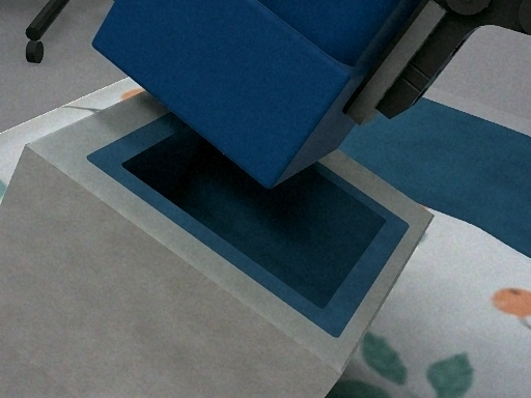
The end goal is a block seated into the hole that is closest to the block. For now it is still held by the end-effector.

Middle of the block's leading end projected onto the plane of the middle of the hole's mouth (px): (208, 131)
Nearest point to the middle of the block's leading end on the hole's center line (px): (283, 166)

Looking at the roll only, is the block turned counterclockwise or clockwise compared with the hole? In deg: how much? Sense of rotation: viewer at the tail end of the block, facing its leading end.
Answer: Clockwise, 3°

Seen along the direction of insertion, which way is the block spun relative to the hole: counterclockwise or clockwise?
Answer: It's spun clockwise.
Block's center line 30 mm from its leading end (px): (279, 18)
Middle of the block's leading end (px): (223, 102)

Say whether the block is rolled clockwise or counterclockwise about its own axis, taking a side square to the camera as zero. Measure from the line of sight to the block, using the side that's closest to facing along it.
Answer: Clockwise

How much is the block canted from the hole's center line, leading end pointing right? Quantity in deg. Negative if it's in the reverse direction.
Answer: -5

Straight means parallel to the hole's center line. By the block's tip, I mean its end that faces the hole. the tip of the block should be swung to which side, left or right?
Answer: right
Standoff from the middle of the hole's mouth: 10.8 mm

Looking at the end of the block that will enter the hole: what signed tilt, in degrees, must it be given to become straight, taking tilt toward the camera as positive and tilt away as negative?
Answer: -5°

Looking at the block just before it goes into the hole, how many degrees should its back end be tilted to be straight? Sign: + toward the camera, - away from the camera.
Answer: +5°

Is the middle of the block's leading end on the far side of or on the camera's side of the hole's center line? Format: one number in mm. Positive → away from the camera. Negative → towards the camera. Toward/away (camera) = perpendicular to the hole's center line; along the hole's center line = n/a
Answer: 16.9

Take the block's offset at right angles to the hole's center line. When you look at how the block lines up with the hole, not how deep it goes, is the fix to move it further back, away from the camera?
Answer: No
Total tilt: 7°
